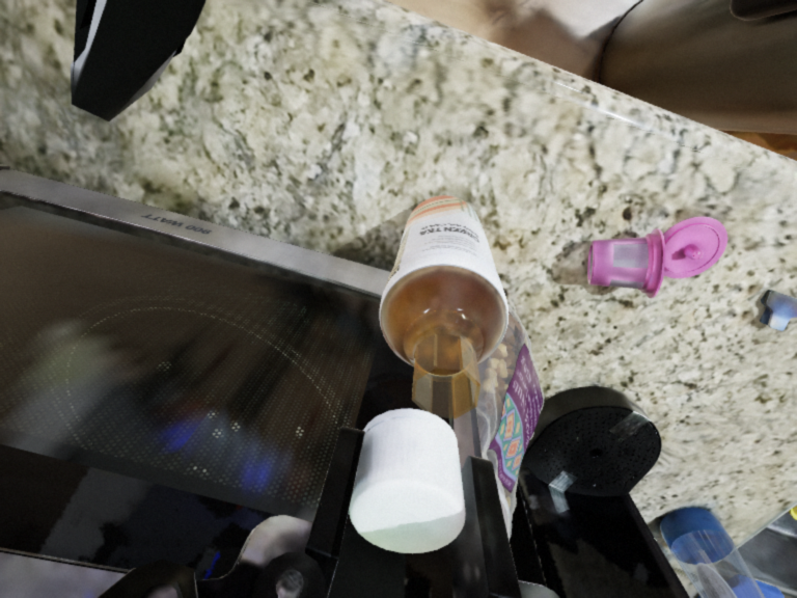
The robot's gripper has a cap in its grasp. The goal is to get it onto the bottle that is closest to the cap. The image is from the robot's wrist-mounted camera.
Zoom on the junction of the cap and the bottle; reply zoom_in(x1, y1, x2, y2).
zoom_in(270, 330, 510, 570)
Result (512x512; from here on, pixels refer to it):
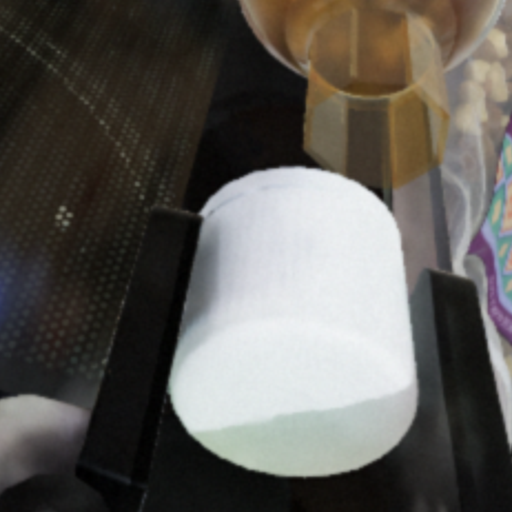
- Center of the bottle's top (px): (375, 134)
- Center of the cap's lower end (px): (295, 244)
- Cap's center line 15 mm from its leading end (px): (288, 336)
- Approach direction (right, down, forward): [0.10, -0.44, 0.89]

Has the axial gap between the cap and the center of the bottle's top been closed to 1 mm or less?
No
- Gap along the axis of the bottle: 23 mm
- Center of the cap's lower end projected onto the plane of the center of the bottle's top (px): (305, 140)

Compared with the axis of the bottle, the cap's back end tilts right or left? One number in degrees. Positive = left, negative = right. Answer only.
0

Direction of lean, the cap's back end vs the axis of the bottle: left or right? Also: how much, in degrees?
0 degrees

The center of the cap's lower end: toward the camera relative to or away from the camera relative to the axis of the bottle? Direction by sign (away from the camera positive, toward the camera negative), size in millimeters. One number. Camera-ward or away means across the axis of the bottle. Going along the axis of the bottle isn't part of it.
2

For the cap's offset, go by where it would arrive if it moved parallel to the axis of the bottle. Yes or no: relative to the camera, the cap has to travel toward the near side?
Yes
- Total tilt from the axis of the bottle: 1 degree
